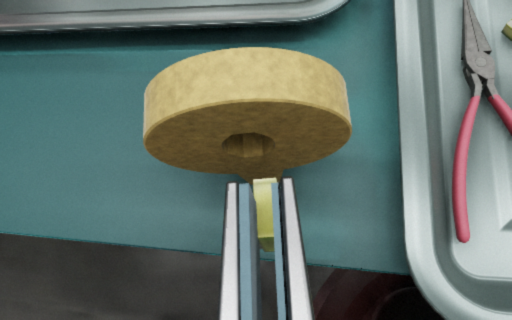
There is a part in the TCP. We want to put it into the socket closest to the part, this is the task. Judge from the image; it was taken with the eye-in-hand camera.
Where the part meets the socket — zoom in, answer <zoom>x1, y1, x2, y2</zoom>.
<zoom>140, 90, 330, 280</zoom>
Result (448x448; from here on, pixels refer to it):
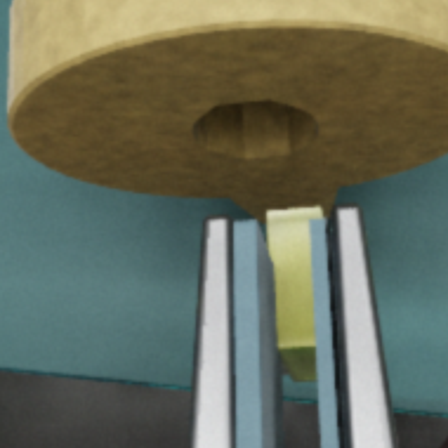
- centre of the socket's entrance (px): (256, 131)
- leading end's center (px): (302, 235)
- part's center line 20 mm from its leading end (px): (309, 362)
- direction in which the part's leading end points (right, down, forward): [-0.04, -0.92, 0.39]
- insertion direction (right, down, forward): [-0.06, -0.95, 0.31]
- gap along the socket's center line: 17 mm
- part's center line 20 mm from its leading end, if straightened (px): (312, 364)
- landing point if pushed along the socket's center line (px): (295, 134)
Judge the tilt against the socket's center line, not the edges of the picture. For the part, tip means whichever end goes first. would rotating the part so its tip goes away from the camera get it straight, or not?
no
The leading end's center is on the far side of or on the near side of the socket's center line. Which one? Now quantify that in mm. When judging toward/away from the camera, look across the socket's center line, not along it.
far side, 2 mm
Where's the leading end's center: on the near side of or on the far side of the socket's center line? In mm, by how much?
far side, 2 mm
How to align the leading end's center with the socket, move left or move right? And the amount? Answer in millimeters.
left, 6 mm
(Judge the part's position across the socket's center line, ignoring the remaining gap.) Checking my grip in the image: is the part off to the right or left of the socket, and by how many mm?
Right, 6 mm
